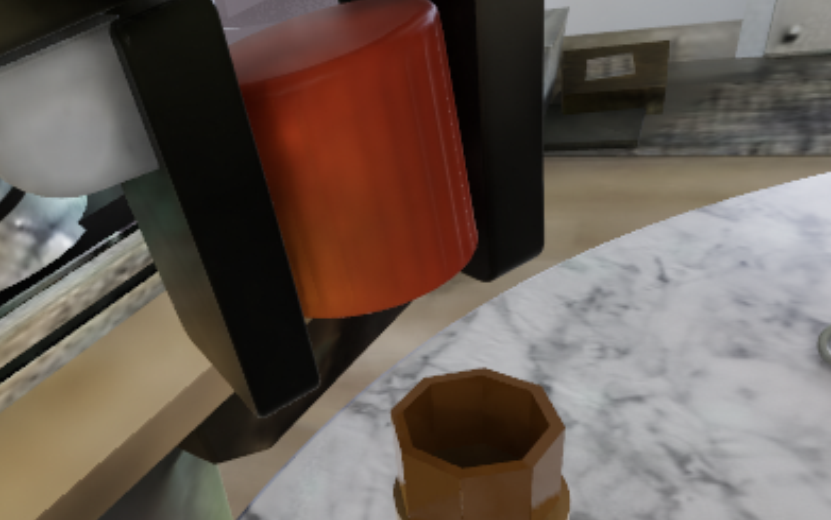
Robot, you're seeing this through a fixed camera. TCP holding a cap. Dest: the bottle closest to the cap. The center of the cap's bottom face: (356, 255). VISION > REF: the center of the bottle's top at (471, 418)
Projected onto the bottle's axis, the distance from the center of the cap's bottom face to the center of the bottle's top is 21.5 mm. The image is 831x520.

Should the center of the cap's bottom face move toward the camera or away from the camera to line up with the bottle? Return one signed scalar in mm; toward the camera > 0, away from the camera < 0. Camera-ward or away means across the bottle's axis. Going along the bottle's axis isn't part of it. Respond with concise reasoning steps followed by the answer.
Leading end at (356, 255), bottle at (471, 418)
Gap along the axis ≈ 21.5 mm
Pushed straight on, it lands at (377, 412)
Its miss has a component of 11.3 px away from the camera
Scale that way ≈ 5.68 px/mm
Offset = 11.3 / 5.68 = 2.0 mm
Final answer: 2.0
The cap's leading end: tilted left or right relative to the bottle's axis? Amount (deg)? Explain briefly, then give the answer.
Leading end at (356, 255)
20 mm back along its center line: (315, 53)
If it were straight, that would be at (328, 49)
The difference has a component of 13.1 px left
At about 11.88 px/mm, that's 13.1 / 11.88 = 1.1 mm
Its rear end leans asin(1.1 / 20) = 3° that way, so its leading end points right
Final answer: Right, 3°
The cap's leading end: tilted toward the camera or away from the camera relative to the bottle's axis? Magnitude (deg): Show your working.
Leading end at (356, 255)
20 mm back along its center line: (315, 53)
If it were straight, that would be at (328, 49)
The difference has a component of 0.6 px toward the camera
At about 2.99 px/mm, that's 0.6 / 2.99 = 0.2 mm
Its rear end leans asin(0.2 / 20) = 1° that way, so its leading end points away from the camera
Final answer: Away, 1°
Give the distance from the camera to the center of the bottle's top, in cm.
8.2 cm
